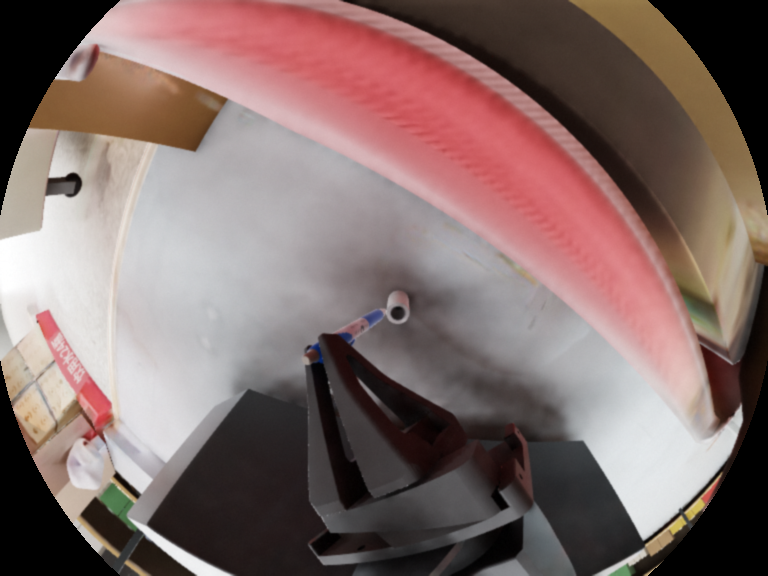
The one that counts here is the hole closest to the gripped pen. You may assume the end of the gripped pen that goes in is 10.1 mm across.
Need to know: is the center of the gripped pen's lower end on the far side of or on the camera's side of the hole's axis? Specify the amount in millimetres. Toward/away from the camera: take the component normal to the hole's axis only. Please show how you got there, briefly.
Leading end at (384, 310), hole at (397, 313)
Gap along the axis ≈ 3.0 mm
Pushed straight in, it lands at (384, 309)
Its miss has a component of 2.1 px towards the camera
Scale that way ≈ 1.01 px/mm
Offset = 2.1 / 1.01 = 2.1 mm
Final answer: camera's side, 2.1 mm

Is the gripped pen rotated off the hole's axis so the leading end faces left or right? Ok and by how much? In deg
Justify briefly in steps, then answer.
Leading end at (384, 310)
50 mm back along its center line: (367, 321)
If it were straight, that would be at (379, 334)
The difference has a component of 13.8 px left
At about 1.35 px/mm, that's 13.8 / 1.35 = 10.2 mm
Its back end leans asin(10.2 / 50) = 12° that way, so its leading end points right
Final answer: right, 12 degrees

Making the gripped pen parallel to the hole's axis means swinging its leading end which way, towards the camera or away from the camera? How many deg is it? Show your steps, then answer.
Leading end at (384, 310)
50 mm back along its center line: (367, 321)
If it were straight, that would be at (379, 334)
The difference has a component of 9.7 px towards the camera
At about 1.23 px/mm, that's 9.7 / 1.23 = 7.9 mm
Its back end leans asin(7.9 / 50) = 9° that way, so its leading end points away from the camera
Final answer: towards, 9 degrees

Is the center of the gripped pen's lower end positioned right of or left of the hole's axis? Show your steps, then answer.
Leading end at (384, 310), hole at (397, 313)
Gap along the axis ≈ 3.0 mm
Pushed straight in, it lands at (384, 309)
Its miss has a component of 13.9 px left
Scale that way ≈ 1.08 px/mm
Offset = 13.9 / 1.08 = 12.9 mm
Final answer: left
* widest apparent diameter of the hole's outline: 14 px
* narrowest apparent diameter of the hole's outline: 13 px
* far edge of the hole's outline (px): (397, 319)
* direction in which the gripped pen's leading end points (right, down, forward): [0.25, -0.08, 0.97]
